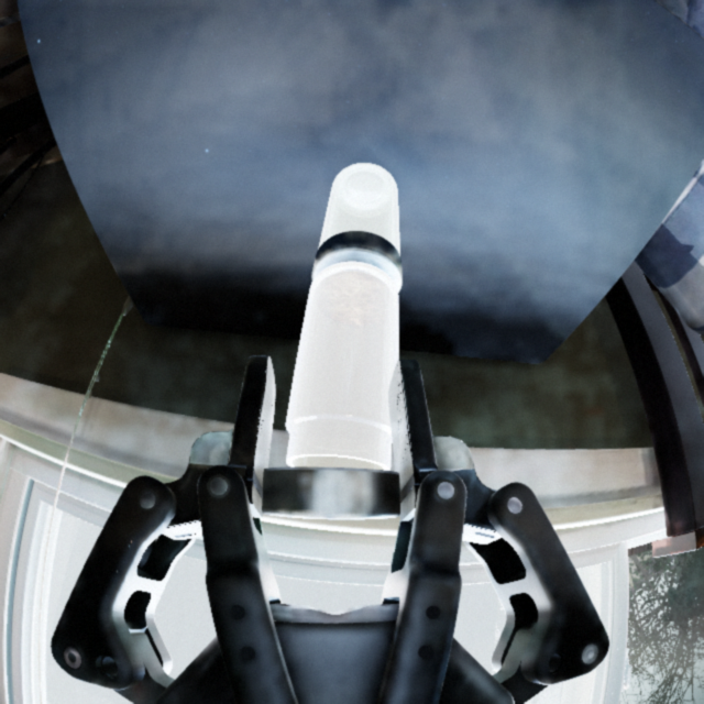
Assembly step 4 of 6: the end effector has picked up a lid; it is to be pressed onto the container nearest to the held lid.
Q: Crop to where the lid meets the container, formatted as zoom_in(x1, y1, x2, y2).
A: zoom_in(220, 360, 450, 590)
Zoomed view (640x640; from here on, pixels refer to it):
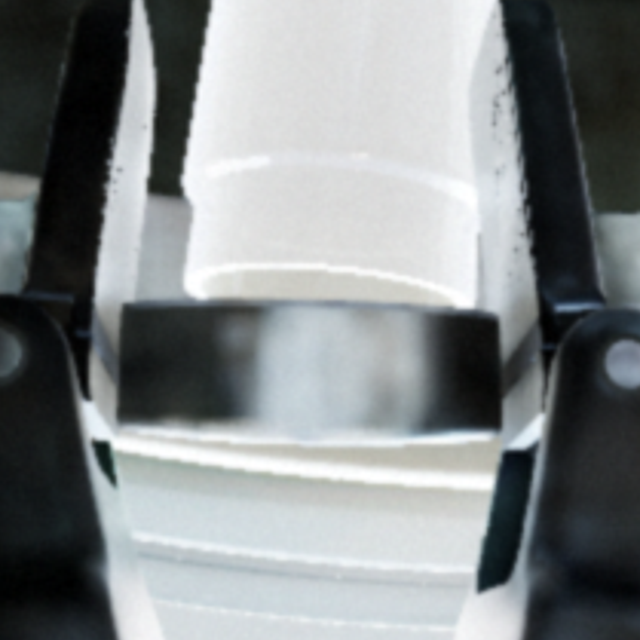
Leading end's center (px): (307, 319)
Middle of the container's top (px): (328, 303)
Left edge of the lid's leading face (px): (116, 310)
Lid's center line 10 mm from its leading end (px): (306, 406)
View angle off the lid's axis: 85°
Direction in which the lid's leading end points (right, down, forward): [0.01, -0.90, 0.43]
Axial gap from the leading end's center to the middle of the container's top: 6.1 mm
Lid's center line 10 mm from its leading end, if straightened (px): (299, 405)
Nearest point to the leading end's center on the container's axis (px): (324, 348)
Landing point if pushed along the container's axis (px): (313, 268)
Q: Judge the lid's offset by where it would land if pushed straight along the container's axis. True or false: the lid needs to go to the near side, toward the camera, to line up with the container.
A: False
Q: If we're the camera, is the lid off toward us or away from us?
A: toward us
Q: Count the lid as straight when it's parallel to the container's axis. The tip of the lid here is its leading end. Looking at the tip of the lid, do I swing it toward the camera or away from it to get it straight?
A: Away
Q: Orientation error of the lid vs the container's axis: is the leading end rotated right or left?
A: Left
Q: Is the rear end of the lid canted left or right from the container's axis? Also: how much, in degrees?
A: Right, 5°
